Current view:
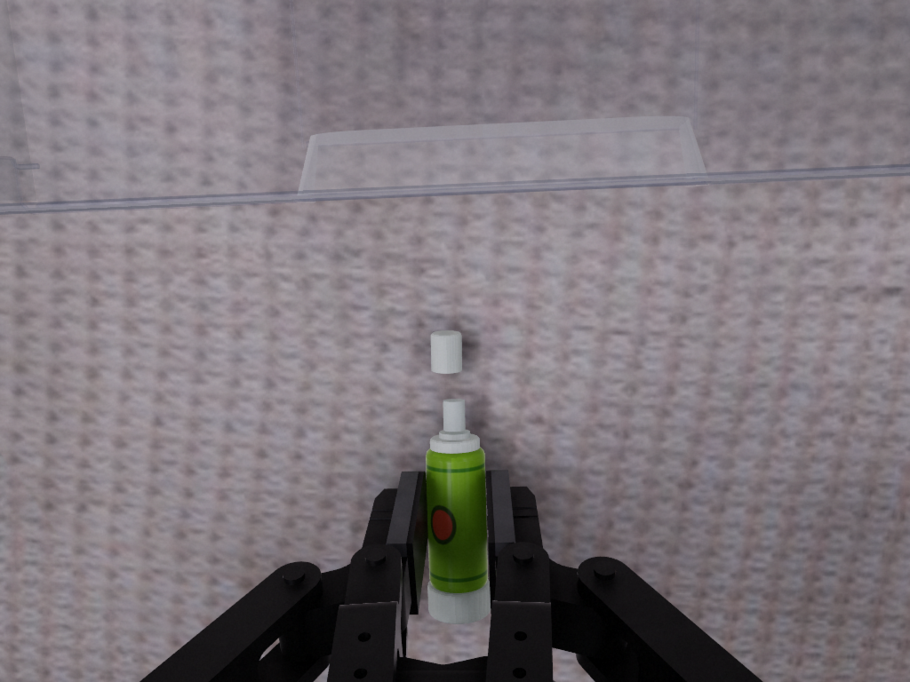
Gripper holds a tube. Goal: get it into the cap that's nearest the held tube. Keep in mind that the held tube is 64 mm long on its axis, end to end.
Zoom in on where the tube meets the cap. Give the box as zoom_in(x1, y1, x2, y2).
zoom_in(350, 310, 520, 480)
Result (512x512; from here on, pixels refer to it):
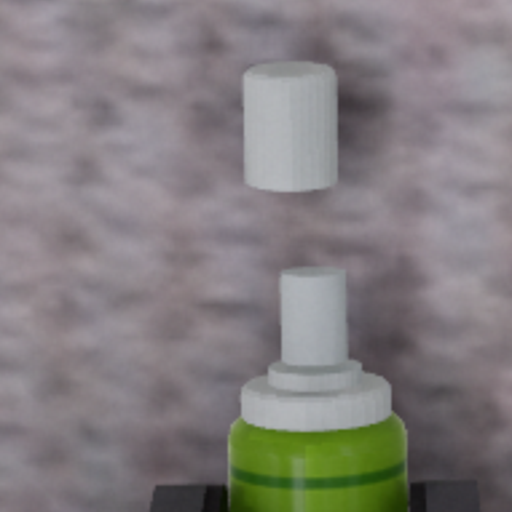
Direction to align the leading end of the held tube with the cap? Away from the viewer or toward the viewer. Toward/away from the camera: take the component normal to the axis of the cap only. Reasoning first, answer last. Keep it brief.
Leading end at (312, 271), cap at (291, 180)
Gap along the axis ≈ 8.1 mm
Pushed straight in, it lands at (311, 191)
Its miss has a component of 11.1 px toward the viewer
Scale that way ≈ 2.34 px/mm
Offset = 11.1 / 2.34 = 4.7 mm
Answer: away
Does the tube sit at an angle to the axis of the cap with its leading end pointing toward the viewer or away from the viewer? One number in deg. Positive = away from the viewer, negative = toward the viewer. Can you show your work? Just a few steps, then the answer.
Leading end at (312, 271)
20 mm back along its center line: (318, 471)
If it were straight, that would be at (316, 464)
The difference has a component of 9.0 px toward the viewer
At about 3.63 px/mm, that's 9.0 / 3.63 = 2.5 mm
Its tail end leans asin(2.5 / 20) = 7° that way, so its leading end points away from the viewer
Answer: 7
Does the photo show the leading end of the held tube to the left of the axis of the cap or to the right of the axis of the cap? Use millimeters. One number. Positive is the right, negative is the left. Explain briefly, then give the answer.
Leading end at (312, 271), cap at (291, 180)
Gap along the axis ≈ 8.1 mm
Pushed straight in, it lands at (311, 191)
Its miss has a component of 19.7 px to the right
Scale that way ≈ 10.18 px/mm
Offset = 19.7 / 10.18 = 1.9 mm
Answer: 1.9
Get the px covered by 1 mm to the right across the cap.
10.1
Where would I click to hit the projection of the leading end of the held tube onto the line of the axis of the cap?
(293, 259)
